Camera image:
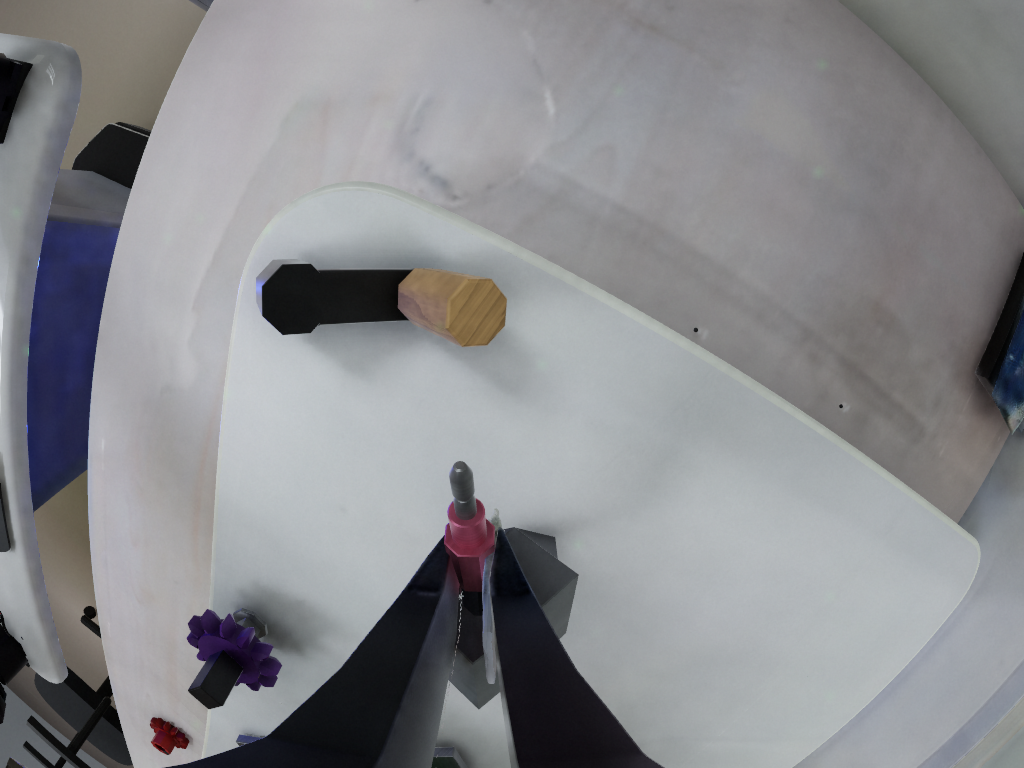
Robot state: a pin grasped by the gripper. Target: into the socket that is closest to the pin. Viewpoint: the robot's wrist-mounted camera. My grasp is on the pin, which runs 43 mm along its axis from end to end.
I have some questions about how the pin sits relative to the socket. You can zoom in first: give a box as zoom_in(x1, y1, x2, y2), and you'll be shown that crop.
zoom_in(350, 420, 610, 680)
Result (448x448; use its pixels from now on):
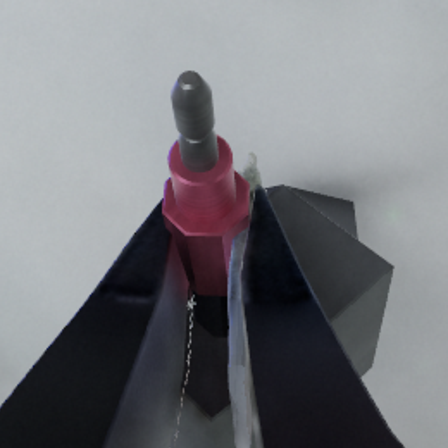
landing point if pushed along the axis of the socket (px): (217, 286)
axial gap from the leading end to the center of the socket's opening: 6.0 mm
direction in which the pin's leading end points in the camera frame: [0.00, 0.72, 0.70]
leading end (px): (215, 262)

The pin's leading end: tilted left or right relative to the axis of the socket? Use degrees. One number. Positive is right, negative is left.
2

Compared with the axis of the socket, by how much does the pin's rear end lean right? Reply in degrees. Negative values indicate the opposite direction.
-2

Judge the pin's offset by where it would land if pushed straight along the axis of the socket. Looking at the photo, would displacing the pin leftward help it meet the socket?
No

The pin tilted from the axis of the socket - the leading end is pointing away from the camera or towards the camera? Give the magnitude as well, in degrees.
11° away

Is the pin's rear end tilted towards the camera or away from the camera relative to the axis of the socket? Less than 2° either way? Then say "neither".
towards
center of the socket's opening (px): (233, 300)
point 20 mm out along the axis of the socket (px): (230, 213)

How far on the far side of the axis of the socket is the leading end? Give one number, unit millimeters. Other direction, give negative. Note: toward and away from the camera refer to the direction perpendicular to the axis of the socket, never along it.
2.5
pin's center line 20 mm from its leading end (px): (205, 194)
